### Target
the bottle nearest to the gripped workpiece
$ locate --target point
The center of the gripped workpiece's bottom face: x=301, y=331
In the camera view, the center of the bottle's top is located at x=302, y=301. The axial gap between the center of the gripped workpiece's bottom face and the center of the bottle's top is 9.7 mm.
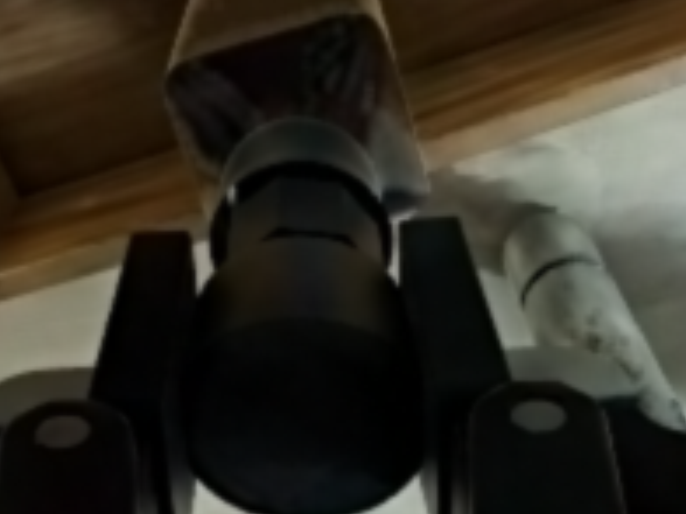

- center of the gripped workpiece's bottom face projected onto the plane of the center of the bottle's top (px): x=300, y=290
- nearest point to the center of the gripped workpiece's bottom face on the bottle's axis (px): x=303, y=342
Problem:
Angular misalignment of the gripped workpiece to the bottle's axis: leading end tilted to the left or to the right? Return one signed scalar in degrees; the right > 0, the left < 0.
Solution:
0
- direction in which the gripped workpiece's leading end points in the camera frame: [-0.09, -0.27, 0.96]
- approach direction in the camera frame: [-0.09, -0.27, 0.96]
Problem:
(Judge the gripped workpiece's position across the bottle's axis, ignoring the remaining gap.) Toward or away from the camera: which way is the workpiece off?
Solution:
Toward the camera
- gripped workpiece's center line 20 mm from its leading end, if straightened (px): x=304, y=431
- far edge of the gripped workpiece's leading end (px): x=304, y=419
